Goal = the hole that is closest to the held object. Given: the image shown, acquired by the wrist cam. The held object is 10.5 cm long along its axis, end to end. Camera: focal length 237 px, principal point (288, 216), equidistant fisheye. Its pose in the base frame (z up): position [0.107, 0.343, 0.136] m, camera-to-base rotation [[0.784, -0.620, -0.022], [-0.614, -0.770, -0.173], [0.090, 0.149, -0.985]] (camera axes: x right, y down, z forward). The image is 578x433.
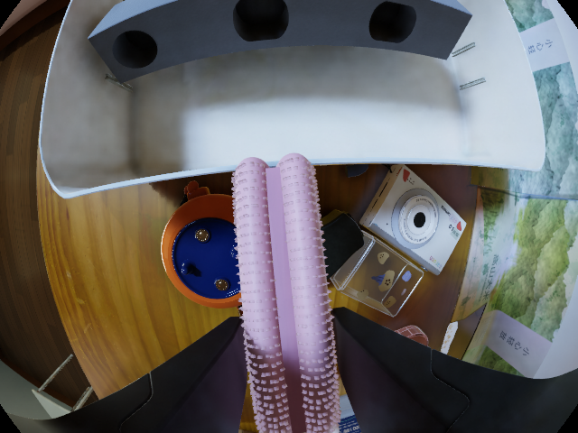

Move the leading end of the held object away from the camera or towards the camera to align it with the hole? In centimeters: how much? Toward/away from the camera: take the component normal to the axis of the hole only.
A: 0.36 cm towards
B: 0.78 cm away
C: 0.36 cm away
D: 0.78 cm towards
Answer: A
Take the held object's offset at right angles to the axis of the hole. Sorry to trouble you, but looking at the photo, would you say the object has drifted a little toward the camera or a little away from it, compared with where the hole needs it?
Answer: away
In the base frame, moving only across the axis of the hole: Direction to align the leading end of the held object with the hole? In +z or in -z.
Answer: +z
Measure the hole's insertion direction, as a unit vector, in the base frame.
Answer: [0.51, 0.76, -0.41]
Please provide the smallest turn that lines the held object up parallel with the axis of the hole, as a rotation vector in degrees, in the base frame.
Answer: [-1, 1, 0]
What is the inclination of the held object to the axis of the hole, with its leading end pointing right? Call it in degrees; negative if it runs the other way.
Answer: 0
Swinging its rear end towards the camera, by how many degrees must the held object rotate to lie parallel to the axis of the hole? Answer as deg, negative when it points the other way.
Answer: 1
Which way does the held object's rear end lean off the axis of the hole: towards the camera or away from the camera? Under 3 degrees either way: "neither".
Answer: neither
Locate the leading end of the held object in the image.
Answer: (272, 163)
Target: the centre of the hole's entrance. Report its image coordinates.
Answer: (261, 19)
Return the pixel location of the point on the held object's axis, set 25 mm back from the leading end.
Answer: (279, 241)
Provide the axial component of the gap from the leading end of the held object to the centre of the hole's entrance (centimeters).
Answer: 8.97
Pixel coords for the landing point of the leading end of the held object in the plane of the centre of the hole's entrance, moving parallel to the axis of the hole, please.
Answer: (262, 24)
